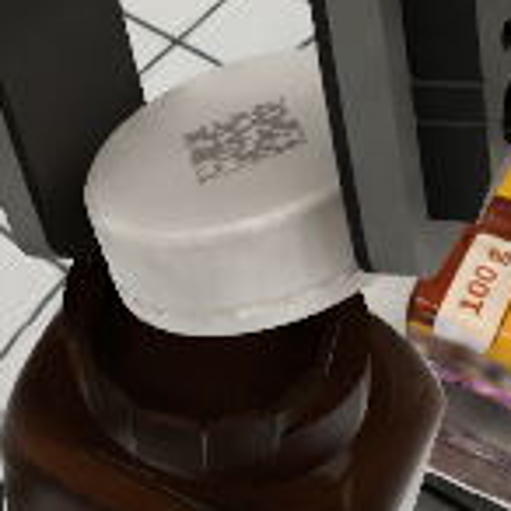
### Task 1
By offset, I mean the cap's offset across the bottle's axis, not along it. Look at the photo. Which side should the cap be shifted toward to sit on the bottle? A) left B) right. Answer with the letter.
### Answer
A
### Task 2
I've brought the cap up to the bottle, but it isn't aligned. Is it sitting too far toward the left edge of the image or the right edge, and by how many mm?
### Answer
The right edge, 7.0 mm
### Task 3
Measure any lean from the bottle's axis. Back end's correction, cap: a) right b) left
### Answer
a
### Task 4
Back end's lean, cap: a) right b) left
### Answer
b
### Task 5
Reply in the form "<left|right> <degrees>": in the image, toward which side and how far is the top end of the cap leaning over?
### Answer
left 20.6
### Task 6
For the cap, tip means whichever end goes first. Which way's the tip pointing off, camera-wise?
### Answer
Toward the camera.
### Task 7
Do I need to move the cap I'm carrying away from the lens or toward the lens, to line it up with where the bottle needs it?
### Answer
I need to move it toward the lens.
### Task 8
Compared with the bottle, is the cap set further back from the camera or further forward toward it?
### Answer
Further back
